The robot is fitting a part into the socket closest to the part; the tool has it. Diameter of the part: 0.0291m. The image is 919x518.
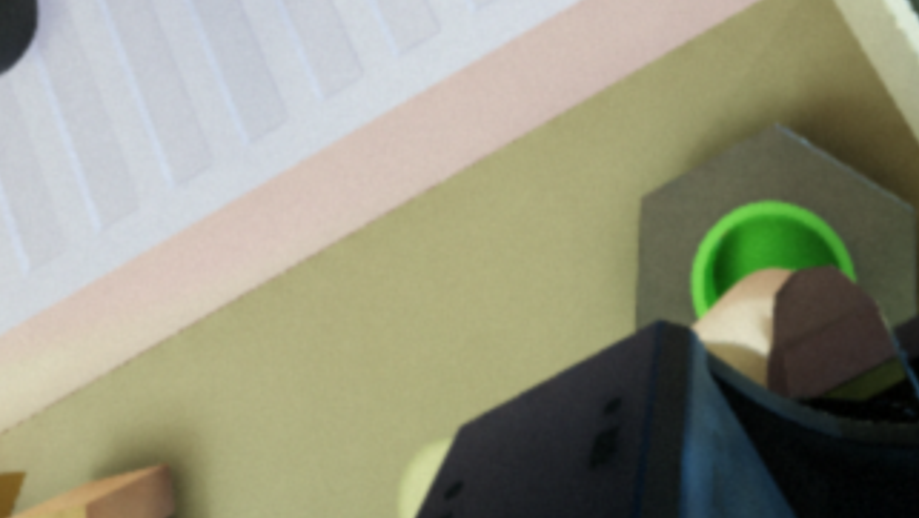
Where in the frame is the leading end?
(777, 330)
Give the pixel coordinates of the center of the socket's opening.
(772, 285)
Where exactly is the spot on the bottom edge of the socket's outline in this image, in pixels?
(773, 359)
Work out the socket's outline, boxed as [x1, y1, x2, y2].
[703, 213, 843, 359]
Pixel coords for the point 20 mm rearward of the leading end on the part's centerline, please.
(768, 347)
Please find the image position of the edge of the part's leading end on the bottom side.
(777, 394)
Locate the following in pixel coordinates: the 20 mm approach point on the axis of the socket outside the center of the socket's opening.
(765, 300)
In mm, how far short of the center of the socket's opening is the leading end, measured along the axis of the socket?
Hard to tell from nearly end-on: roughly 0 to 17 mm. A look from the side would help.
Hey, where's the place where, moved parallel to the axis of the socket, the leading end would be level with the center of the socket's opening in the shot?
(777, 328)
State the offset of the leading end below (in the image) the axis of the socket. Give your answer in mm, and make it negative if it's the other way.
10.0
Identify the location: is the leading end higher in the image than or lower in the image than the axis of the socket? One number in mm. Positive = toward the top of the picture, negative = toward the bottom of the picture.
-10.0
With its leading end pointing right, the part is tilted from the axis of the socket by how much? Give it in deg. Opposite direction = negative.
1
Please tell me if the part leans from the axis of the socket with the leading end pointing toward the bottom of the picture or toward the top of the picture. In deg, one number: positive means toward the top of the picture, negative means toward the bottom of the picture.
-1
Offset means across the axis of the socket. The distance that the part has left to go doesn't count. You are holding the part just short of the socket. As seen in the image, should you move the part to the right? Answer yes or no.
No
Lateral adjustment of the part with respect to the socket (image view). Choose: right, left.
Left
